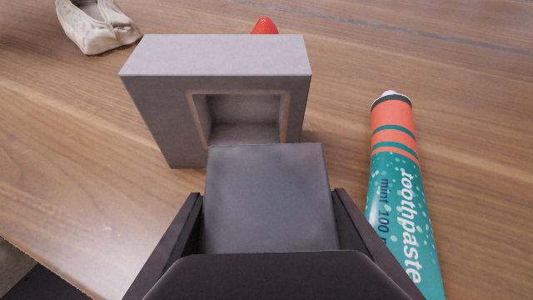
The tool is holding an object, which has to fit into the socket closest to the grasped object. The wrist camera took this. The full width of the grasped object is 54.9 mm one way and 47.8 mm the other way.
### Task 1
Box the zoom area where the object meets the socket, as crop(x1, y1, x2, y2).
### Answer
crop(190, 50, 430, 290)
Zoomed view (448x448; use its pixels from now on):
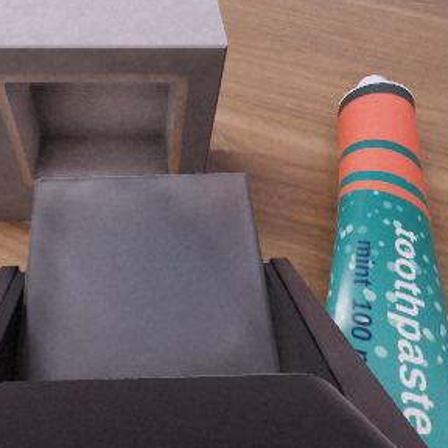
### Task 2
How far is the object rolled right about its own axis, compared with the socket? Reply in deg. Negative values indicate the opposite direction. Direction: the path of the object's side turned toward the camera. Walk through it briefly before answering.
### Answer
Across its leading end, its midline runs from [52, 216] to [232, 210]
Matched to the socket, that would run from [52, 215] to [232, 211]
So it's rolled about 1° left
Answer: -1
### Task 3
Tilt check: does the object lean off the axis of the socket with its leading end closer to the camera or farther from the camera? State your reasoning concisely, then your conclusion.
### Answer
If it were straight, the object would be seen about 55° from end-on
It's seen about 65° from end-on
Its back end leans 65 - 55 = 10° farther from the camera, so its leading end points closer to the camera
Answer: Closer
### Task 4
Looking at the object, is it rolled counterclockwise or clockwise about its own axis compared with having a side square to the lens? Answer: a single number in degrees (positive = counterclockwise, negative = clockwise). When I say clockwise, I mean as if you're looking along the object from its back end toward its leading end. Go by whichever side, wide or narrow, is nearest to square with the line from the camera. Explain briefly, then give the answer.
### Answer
Across its leading end, its midline runs from [52, 216] to [232, 210]
Square to the camera, that would run from [52, 216] to [232, 210]
So it's rolled about 0°
Answer: 0
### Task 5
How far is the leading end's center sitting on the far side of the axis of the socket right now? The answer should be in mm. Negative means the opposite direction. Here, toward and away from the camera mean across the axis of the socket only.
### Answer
-6.3
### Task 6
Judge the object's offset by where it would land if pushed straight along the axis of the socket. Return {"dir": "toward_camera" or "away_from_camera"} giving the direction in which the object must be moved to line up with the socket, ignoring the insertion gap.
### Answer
{"dir": "away_from_camera"}
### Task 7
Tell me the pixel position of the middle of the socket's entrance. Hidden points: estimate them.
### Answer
[96, 137]
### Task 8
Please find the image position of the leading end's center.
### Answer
[142, 213]
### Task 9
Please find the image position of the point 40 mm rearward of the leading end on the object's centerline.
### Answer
[147, 353]
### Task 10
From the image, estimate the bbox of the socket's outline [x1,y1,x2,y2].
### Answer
[2, 82, 177, 180]
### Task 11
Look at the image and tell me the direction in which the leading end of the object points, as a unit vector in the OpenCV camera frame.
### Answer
[-0.03, -0.87, 0.49]
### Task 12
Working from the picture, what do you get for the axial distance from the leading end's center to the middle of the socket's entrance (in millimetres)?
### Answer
38.7 mm
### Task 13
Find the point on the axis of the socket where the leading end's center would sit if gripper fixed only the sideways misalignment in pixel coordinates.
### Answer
[89, 224]
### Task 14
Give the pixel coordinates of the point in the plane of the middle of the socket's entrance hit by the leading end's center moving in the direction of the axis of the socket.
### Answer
[141, 126]
